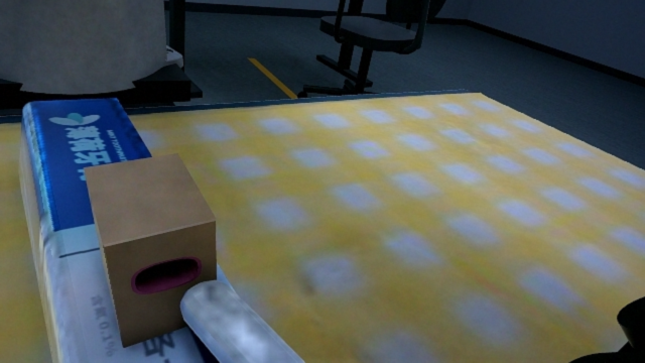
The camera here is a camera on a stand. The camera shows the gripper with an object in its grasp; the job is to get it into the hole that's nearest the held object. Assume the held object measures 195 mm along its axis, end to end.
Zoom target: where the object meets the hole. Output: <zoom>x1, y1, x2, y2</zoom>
<zoom>120, 193, 290, 363</zoom>
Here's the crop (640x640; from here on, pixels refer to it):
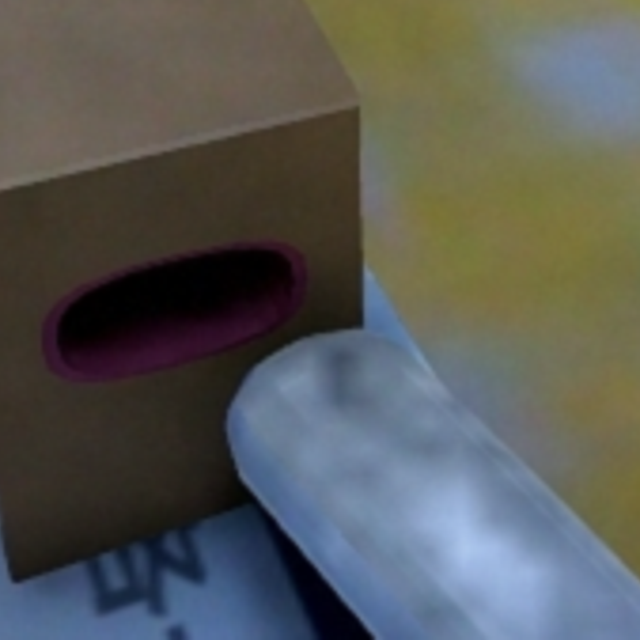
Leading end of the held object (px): [280, 358]
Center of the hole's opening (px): [179, 310]
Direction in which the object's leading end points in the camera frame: [-0.69, -0.51, 0.51]
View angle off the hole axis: 45°
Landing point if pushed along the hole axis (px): [272, 340]

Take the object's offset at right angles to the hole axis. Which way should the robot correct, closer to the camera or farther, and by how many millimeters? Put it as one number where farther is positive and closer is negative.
-6.6 mm

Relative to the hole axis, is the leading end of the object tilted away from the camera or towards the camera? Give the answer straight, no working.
Towards

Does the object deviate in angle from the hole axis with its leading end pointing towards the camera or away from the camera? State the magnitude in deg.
Towards, 7°

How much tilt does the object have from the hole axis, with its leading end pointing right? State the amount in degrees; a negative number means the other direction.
-13

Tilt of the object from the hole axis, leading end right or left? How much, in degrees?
Left, 13°
